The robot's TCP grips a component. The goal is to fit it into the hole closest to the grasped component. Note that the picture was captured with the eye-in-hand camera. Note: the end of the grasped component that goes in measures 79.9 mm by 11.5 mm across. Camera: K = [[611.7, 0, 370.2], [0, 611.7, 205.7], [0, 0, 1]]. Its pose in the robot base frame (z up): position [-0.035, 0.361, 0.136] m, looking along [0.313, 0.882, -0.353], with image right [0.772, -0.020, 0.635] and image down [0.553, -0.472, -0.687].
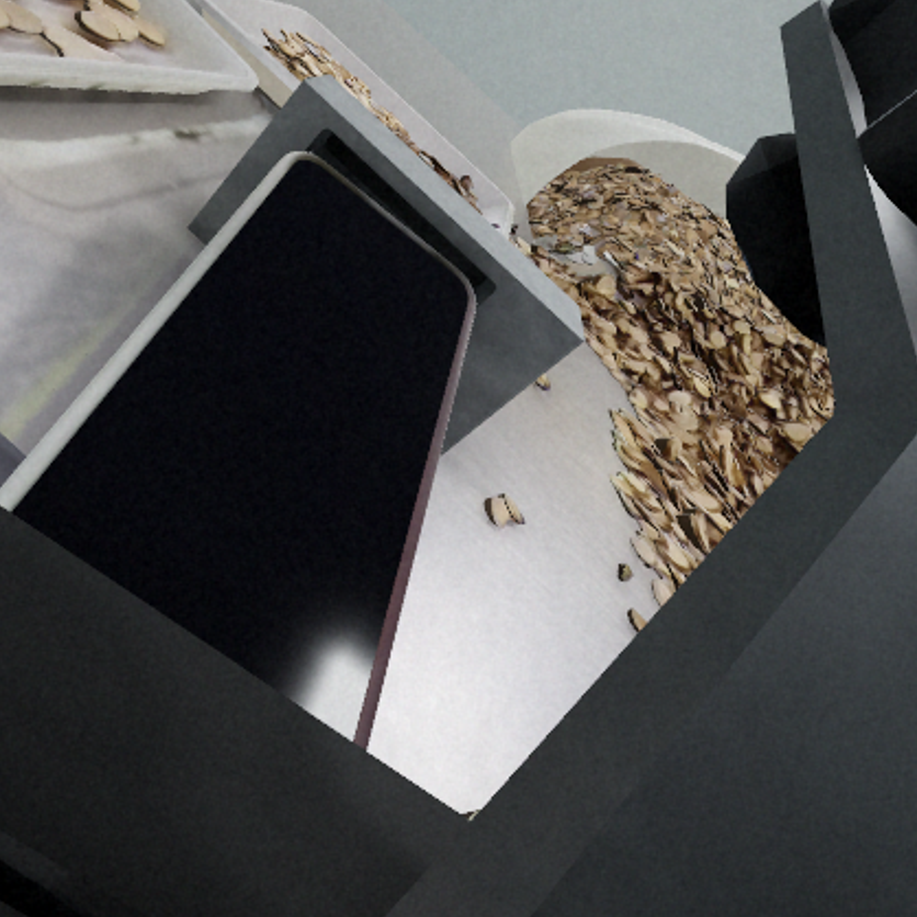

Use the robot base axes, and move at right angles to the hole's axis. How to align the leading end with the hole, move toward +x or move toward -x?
+x
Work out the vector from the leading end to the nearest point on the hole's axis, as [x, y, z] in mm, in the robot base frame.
[3.0, -1.1, 0.2]
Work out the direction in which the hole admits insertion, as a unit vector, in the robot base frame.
[0.35, 0.94, 0.00]
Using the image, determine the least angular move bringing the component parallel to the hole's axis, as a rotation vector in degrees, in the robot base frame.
[-16, 6, -9]
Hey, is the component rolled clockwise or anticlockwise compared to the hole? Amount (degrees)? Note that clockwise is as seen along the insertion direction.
Clockwise, 1°
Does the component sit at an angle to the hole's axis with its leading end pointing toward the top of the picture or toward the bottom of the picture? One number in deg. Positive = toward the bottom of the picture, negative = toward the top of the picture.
-19
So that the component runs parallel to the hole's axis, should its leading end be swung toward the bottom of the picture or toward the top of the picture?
Down
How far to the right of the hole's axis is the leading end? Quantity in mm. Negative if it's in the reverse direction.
-2.5
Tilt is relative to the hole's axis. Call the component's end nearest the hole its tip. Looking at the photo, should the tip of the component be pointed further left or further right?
It should be pointed further left.
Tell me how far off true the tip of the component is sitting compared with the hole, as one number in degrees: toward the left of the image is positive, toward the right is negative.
-4°
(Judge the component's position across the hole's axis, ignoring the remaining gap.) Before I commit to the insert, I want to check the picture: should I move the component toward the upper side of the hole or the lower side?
Move it toward the lower side in the picture.
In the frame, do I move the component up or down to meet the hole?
down
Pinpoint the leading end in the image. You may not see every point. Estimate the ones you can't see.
(385, 223)
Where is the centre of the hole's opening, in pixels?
(398, 220)
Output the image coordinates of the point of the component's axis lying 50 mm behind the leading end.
(332, 327)
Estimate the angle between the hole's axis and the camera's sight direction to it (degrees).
20°
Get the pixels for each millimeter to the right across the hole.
2.8
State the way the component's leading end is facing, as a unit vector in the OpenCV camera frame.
[0.30, -0.55, 0.78]
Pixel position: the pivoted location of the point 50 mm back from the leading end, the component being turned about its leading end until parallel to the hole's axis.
(341, 276)
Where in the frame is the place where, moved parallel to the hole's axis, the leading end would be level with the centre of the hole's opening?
(391, 214)
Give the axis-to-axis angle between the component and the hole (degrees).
19°
